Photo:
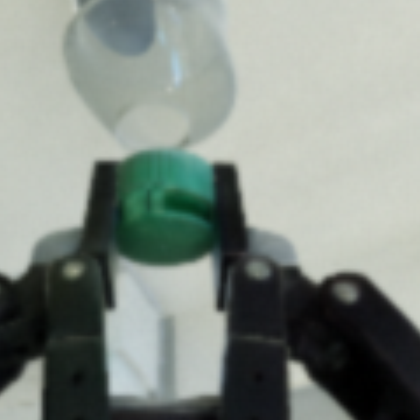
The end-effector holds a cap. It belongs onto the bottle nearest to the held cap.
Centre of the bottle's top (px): x=152, y=124
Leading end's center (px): x=164, y=179
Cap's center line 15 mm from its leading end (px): x=163, y=225
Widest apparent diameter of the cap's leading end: 105 px
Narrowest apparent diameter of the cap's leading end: 59 px
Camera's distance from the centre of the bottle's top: 19.4 cm
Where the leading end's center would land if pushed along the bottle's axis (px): x=162, y=119
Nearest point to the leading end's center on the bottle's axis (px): x=153, y=184
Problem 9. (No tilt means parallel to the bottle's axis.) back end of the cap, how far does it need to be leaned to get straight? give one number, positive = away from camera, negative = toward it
-11°
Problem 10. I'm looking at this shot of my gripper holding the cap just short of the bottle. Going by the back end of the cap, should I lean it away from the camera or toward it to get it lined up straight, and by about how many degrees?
Toward the camera, 11°
